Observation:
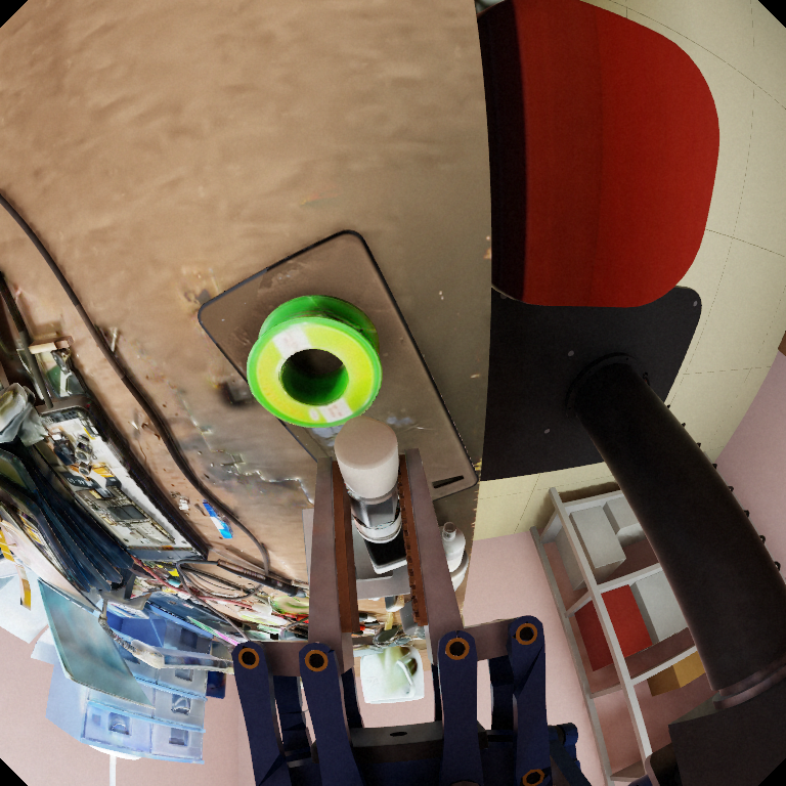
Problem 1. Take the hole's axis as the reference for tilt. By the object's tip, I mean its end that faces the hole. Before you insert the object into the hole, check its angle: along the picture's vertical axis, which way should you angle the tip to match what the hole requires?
Up
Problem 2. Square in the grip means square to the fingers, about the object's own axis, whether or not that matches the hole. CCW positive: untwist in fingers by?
-14.2°
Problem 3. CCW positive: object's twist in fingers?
+14.2°
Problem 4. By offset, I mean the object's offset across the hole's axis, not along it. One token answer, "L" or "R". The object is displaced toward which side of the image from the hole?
R
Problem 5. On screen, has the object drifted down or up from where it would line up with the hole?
Up
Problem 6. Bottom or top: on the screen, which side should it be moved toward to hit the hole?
bottom
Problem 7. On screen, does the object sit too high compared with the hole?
Yes
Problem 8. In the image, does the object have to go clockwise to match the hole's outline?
Yes.
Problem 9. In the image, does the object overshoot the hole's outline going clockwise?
No.
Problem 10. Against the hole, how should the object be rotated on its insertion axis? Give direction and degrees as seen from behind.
Clockwise 12.7°
